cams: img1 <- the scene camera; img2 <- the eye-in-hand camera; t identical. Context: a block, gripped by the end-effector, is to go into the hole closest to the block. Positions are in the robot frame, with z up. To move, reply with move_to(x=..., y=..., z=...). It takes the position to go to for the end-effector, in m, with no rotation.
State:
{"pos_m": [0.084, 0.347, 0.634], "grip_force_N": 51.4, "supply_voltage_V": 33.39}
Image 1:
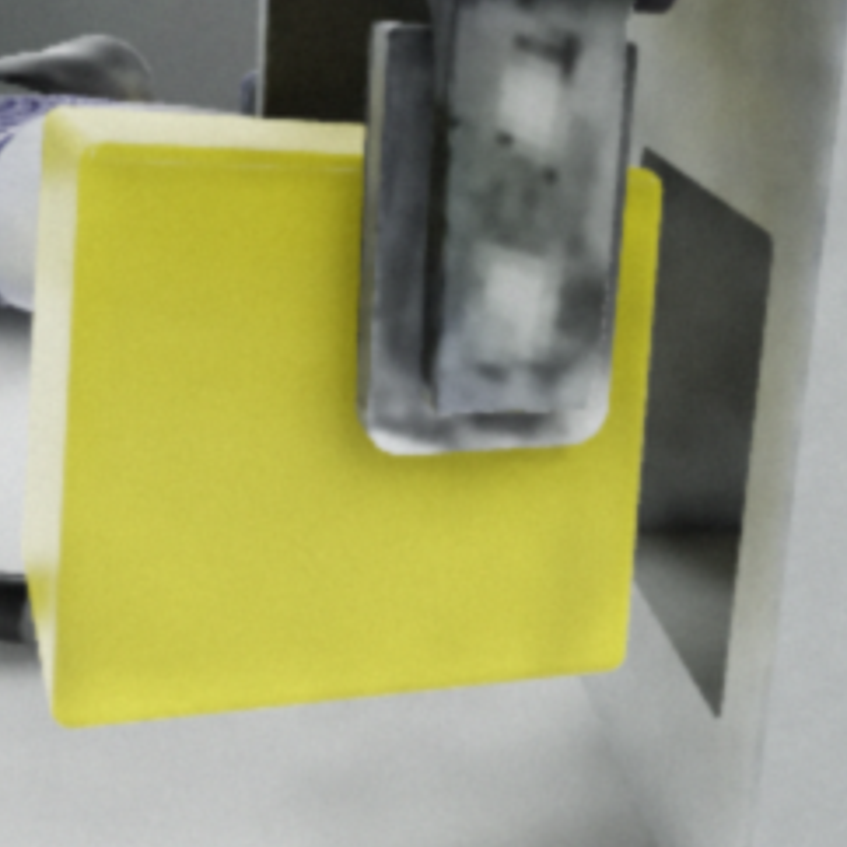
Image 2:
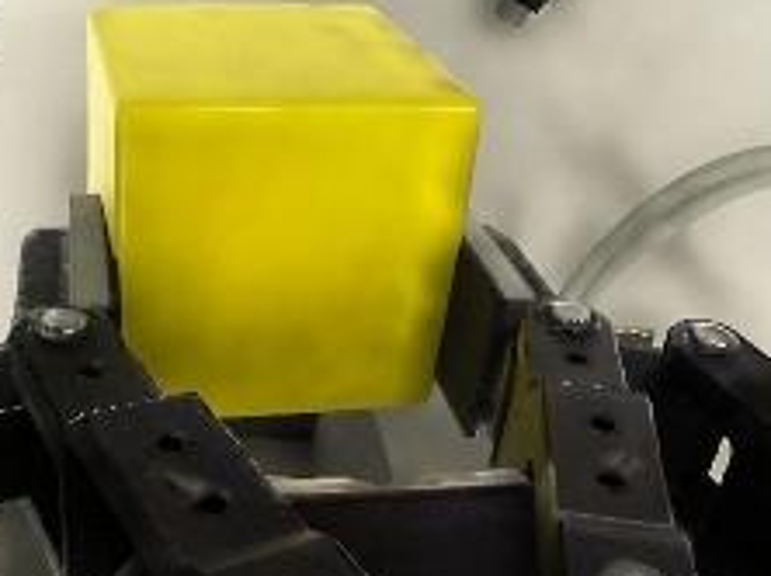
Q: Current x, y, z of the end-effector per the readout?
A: [0.084, 0.347, 0.634]
